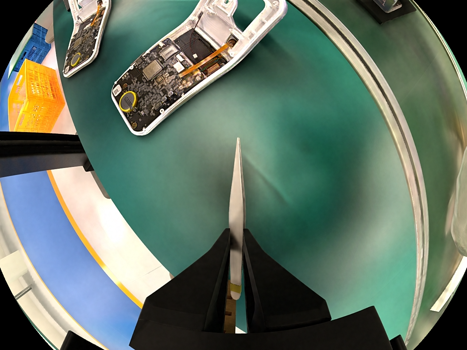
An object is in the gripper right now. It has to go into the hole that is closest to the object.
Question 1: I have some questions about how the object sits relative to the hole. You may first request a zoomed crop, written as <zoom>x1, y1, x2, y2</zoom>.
<zoom>170, 250, 270, 350</zoom>
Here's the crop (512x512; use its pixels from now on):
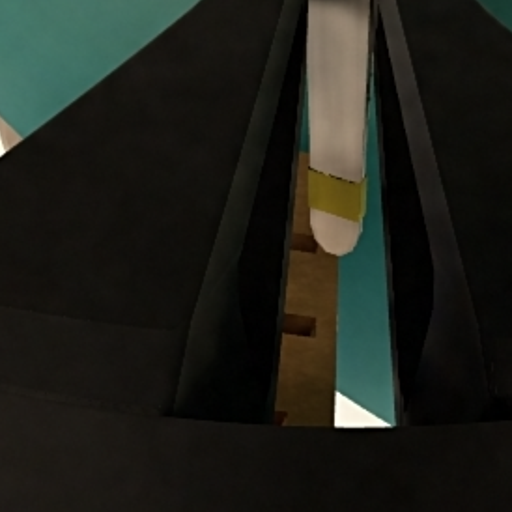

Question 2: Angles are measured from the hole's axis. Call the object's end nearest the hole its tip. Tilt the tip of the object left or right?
Left

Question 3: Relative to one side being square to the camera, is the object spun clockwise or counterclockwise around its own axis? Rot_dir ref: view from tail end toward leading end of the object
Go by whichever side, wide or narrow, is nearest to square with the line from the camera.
Clockwise

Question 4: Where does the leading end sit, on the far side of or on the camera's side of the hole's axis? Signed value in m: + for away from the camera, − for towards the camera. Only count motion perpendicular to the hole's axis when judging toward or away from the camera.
+0.0055

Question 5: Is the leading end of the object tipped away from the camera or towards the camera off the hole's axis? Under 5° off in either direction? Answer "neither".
neither

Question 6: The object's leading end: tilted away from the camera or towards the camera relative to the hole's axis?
Away

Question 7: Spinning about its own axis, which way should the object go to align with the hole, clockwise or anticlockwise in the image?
It should go anticlockwise.

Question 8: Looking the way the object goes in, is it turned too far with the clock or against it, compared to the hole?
With it

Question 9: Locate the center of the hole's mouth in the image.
[283, 323]

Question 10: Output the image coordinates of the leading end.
[335, 249]

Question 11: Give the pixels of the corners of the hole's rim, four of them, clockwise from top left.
[252, 307], [317, 317], [316, 338], [249, 327]

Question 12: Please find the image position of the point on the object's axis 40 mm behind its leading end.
[337, 66]

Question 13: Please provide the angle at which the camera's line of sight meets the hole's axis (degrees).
38.0°

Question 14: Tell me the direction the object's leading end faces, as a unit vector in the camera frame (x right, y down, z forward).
[0.00, 0.99, 0.14]

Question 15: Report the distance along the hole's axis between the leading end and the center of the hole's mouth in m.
0.0168 m

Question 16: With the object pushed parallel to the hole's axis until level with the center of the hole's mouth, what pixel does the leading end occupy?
[314, 307]

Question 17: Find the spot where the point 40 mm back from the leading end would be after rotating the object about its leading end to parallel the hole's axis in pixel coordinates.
[395, 67]

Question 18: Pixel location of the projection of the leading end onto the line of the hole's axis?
[303, 265]
